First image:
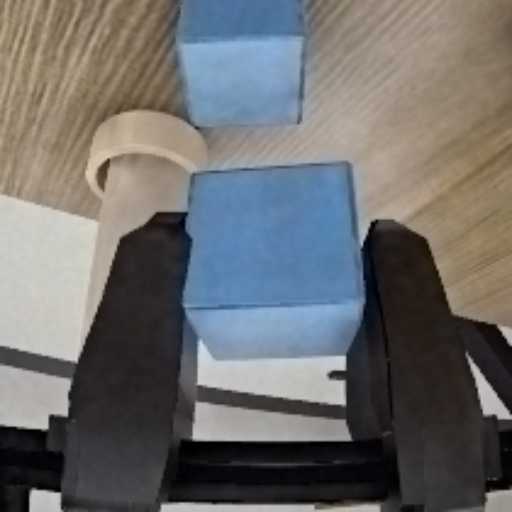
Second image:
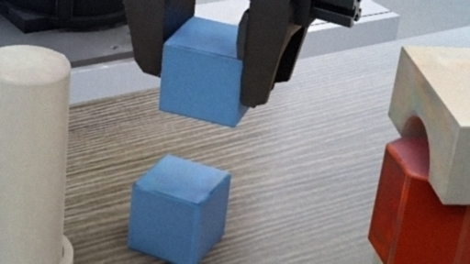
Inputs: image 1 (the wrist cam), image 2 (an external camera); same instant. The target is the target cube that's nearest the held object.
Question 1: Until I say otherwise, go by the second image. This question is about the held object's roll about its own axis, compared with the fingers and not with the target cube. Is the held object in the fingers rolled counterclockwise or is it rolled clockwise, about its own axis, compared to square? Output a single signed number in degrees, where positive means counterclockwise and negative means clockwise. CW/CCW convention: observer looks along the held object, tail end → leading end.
+7.0
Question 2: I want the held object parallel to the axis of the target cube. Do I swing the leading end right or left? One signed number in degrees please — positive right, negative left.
-0.1
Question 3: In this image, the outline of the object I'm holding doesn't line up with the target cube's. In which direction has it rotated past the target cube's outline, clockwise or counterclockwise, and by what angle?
Counterclockwise, 5.2°.
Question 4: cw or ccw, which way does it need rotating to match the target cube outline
cw
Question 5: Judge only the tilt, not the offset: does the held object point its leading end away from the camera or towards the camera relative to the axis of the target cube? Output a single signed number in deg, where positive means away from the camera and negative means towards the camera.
+0.7
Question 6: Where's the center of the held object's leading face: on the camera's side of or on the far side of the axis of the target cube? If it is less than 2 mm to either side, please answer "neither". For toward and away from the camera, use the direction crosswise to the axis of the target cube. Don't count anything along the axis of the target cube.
camera's side
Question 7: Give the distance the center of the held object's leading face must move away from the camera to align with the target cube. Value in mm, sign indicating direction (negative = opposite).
+2.5
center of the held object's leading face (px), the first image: (277, 208)
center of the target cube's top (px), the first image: (243, 86)
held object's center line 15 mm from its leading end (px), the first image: (277, 276)
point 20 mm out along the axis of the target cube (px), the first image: (241, 153)
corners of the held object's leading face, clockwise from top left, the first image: (188, 169), (352, 158), (349, 239), (217, 246)
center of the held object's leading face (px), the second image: (209, 103)
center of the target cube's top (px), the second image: (182, 178)
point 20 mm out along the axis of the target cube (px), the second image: (187, 132)
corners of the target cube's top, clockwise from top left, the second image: (130, 184), (166, 152), (233, 172), (200, 206)
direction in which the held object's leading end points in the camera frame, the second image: [-0.11, 0.88, 0.47]
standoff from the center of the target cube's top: 34.2 mm
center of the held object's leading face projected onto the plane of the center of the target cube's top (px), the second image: (200, 183)
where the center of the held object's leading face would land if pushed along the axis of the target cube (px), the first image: (275, 85)
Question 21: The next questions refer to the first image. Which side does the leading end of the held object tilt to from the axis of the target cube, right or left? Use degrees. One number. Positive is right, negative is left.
-0.2
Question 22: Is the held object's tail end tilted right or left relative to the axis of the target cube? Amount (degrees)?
0.2 deg right
